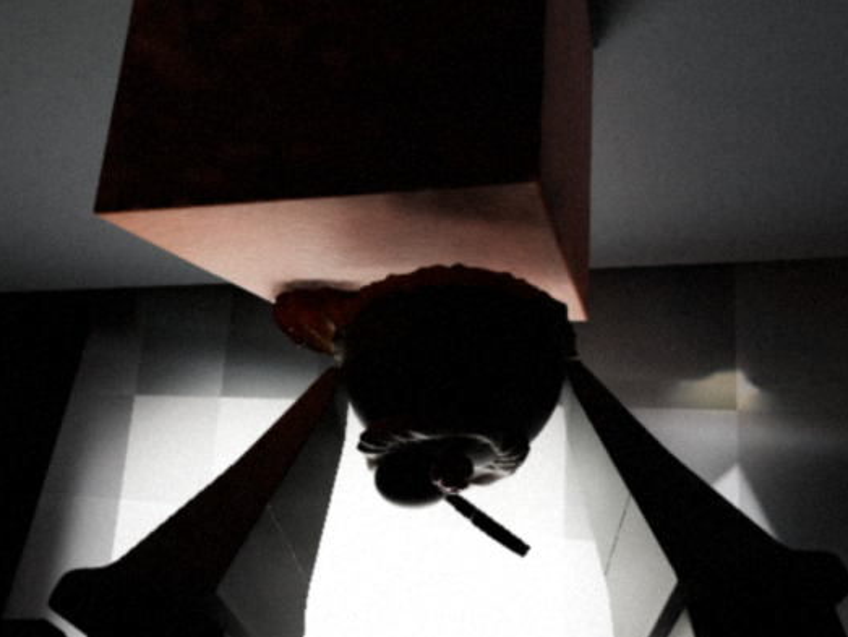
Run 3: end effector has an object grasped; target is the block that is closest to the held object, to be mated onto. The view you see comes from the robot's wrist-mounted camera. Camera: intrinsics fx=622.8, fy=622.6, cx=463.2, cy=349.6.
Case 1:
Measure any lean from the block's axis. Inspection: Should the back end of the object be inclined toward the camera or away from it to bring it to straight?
The back end should be inclined 21° away from the camera.
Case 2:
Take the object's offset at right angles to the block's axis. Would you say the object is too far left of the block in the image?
No
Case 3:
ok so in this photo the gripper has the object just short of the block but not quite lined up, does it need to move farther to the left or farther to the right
farther to the left
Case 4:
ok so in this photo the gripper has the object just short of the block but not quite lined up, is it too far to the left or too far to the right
too far to the right
